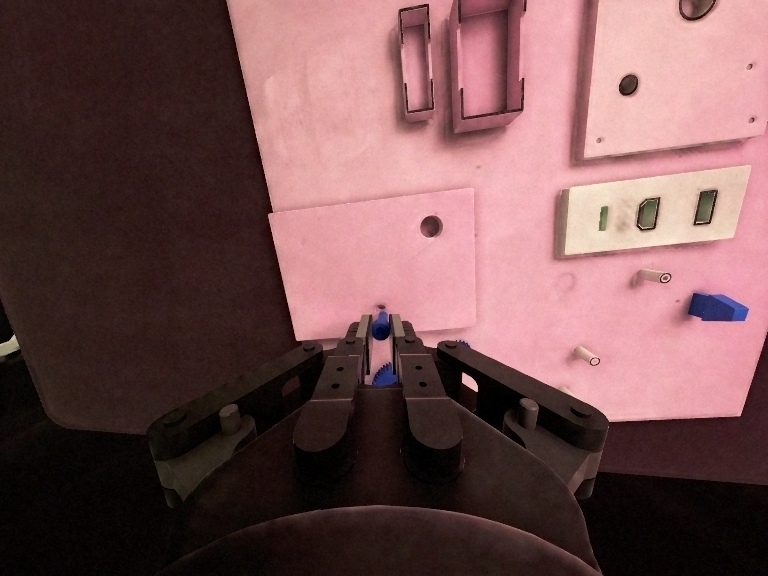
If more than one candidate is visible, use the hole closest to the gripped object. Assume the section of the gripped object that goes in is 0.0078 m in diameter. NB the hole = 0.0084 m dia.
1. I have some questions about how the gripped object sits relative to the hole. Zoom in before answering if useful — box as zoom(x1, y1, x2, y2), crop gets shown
zoom(320, 270, 420, 370)
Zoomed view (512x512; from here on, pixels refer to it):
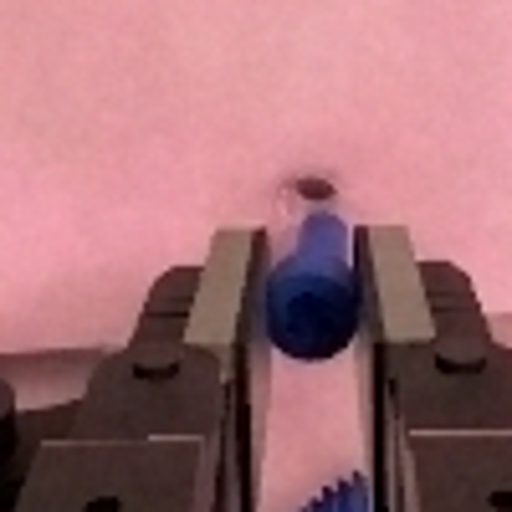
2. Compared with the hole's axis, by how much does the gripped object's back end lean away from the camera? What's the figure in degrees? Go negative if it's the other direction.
+1
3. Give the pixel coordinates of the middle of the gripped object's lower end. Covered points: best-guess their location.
(323, 235)
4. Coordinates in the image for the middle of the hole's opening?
(311, 203)
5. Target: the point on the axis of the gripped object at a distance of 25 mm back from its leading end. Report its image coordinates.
(310, 312)
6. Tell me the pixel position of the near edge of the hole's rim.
(315, 177)
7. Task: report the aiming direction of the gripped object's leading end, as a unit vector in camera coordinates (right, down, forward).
[0.06, -0.27, 0.96]
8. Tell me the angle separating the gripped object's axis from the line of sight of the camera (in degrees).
23°
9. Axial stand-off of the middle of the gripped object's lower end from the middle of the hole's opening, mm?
12 mm
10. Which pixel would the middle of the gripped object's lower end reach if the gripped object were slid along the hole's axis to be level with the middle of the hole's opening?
(328, 206)
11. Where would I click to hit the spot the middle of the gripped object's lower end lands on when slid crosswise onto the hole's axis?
(305, 231)
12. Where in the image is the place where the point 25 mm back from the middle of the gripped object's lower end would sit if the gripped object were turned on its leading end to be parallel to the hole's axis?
(311, 308)
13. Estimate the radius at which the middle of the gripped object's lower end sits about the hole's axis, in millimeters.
3 mm
